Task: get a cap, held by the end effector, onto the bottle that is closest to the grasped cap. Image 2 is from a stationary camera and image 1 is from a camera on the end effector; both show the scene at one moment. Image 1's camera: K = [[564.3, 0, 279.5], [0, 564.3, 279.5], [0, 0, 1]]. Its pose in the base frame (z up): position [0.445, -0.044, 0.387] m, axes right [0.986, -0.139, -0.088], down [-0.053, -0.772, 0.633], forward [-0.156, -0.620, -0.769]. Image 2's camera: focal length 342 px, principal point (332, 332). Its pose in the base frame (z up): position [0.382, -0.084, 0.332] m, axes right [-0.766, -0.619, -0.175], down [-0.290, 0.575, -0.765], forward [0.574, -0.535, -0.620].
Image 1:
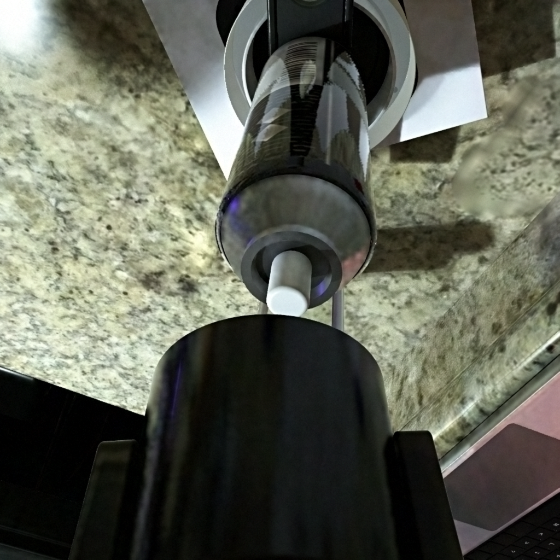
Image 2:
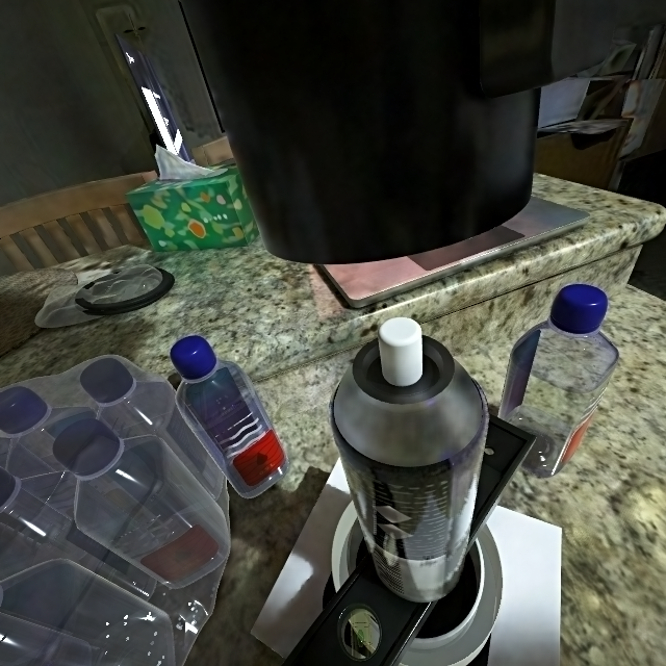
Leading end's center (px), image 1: (268, 395)
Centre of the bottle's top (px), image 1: (287, 304)
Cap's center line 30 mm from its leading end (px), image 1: (266, 527)
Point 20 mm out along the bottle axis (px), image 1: (280, 358)
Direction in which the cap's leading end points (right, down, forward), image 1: [0.00, -0.66, 0.75]
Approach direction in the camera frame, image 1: [0.09, -0.63, 0.77]
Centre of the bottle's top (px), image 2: (399, 328)
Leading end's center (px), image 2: (385, 209)
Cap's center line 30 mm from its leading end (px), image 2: (360, 15)
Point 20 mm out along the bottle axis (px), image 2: (394, 263)
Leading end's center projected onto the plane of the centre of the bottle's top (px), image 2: (395, 337)
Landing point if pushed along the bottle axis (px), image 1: (281, 295)
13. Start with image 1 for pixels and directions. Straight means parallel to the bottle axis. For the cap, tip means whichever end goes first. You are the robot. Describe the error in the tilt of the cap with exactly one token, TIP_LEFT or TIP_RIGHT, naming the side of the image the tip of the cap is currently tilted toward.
TIP_LEFT
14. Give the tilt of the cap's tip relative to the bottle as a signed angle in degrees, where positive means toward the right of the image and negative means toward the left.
-5.4°
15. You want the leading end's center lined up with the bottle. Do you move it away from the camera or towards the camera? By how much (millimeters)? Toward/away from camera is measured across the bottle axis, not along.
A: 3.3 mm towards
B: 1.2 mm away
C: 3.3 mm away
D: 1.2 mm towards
C
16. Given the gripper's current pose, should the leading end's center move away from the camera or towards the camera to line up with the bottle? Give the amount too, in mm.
Away, 3.3 mm
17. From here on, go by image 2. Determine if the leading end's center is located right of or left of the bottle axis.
Left
